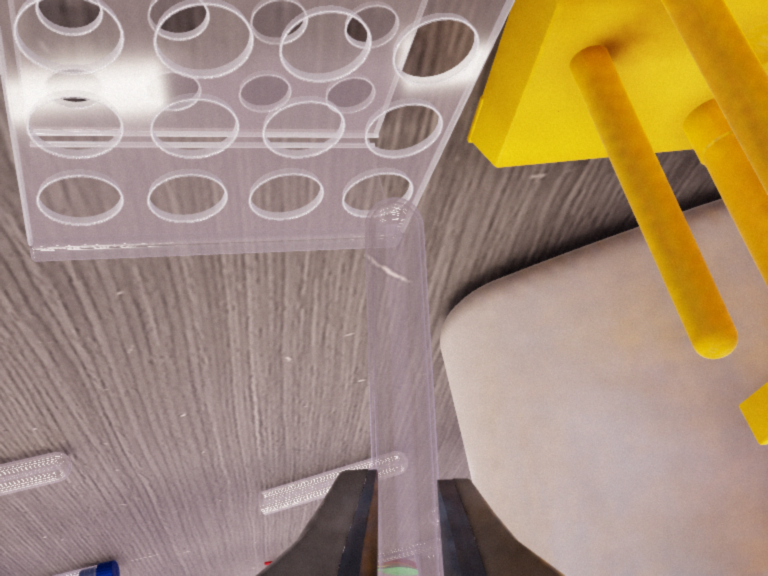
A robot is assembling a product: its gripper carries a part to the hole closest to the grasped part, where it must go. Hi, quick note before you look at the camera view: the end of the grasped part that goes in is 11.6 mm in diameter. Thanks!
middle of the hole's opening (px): [378, 196]
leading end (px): [393, 199]
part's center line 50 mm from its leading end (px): [404, 457]
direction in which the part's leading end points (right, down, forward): [-0.04, -0.95, 0.31]
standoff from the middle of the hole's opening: 2.8 mm
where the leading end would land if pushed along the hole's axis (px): [389, 188]
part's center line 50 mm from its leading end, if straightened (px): [460, 437]
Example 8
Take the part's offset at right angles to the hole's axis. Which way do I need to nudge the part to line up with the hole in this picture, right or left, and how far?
Left, 2.7 mm
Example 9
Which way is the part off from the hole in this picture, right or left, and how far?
Right, 2.7 mm
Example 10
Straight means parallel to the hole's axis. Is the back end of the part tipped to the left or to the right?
left
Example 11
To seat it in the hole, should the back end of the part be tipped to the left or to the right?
right
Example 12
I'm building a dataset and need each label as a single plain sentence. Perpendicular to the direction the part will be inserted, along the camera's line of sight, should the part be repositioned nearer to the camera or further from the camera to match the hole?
It should be repositioned further from the camera.
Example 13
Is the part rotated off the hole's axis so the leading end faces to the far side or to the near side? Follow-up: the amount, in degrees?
near side, 9.8°
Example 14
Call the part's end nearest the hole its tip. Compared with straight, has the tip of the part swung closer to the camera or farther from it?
closer
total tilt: 15.6°
